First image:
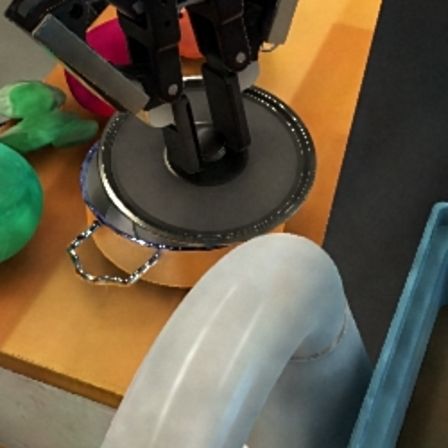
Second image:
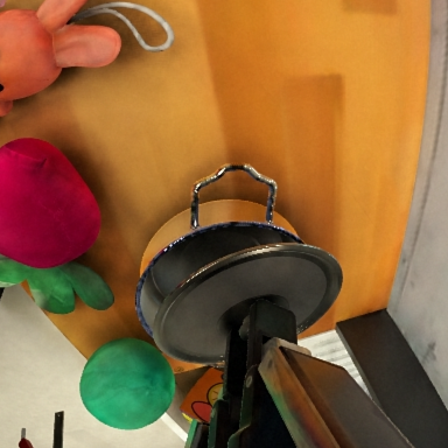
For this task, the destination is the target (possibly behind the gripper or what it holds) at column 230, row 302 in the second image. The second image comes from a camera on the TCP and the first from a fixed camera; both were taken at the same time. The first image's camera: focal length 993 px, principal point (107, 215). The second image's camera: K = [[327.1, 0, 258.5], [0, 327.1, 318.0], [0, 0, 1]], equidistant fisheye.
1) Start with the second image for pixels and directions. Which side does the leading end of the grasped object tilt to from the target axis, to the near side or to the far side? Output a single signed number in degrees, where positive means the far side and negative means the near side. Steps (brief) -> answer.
If it were straight, the grasped object would be seen about 51° from end-on
It's seen about 61° from end-on
Its rear end leans 61 - 51 = 10° to the far side, so its leading end points to the near side
Answer: -10

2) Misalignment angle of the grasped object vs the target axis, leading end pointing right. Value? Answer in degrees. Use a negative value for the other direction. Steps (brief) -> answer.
Leading end at (251, 312)
10 mm back along its center line: (257, 329)
If it were straight, that would be at (255, 327)
The difference has a component of 1.5 px right
At about 2.08 px/mm, that's 1.5 / 2.08 = 0.7 mm
Its rear end leans asin(0.7 / 10) = 4° that way, so its leading end points left
Answer: -4

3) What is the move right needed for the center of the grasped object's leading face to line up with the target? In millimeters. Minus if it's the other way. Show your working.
Leading end at (251, 312), target at (230, 302)
Gap along the axis ≈ 11.5 mm
Pushed straight on, it lands at (246, 296)
Its miss has a component of 16.3 px right
Scale that way ≈ 1.92 px/mm
Offset = 16.3 / 1.92 = 8.5 mm
Answer: -8.5
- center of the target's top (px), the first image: (186, 174)
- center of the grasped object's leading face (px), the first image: (205, 158)
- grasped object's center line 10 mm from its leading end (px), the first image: (206, 144)
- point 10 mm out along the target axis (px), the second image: (234, 316)
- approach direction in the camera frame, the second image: [-0.24, -0.75, 0.62]
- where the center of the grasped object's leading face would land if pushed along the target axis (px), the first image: (204, 177)

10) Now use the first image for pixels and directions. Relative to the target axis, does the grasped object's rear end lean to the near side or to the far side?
near side

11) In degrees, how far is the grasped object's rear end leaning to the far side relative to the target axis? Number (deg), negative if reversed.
-11
